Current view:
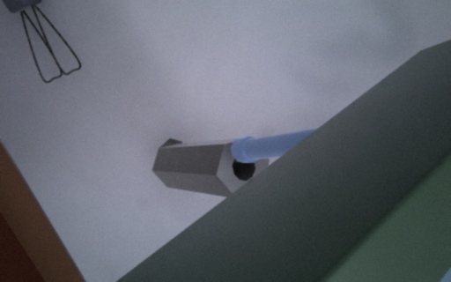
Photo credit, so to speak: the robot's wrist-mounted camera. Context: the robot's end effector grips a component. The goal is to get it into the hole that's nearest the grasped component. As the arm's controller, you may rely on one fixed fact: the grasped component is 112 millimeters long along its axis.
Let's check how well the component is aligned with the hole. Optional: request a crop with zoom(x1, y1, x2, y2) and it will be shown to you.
zoom(170, 80, 310, 220)
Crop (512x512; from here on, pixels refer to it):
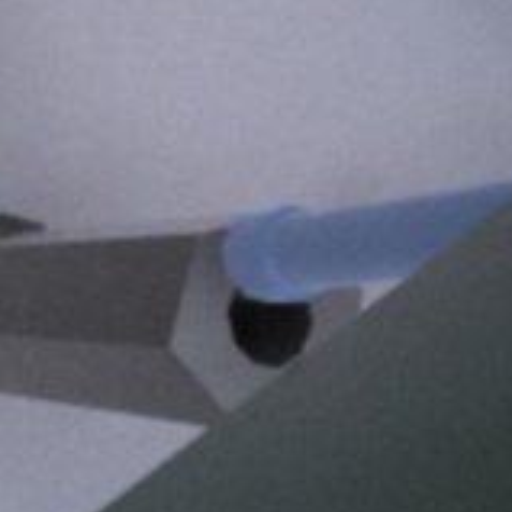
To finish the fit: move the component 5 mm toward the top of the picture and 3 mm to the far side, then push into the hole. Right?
No. That move goes the wrong way. Swing the component's rear end 5 degrees to the far side, pivoting on its leading end. Move the component 5 mm toward the bottom of the picture and 3 mm to the far side. Then push it straight in.
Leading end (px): (258, 257)
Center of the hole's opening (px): (269, 319)
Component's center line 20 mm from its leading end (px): (371, 243)
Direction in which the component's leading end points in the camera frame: [-0.36, 0.07, 0.93]
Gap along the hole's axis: 4 mm
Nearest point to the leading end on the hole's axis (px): (294, 319)
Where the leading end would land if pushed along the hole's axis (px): (234, 257)
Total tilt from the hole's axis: 6 degrees
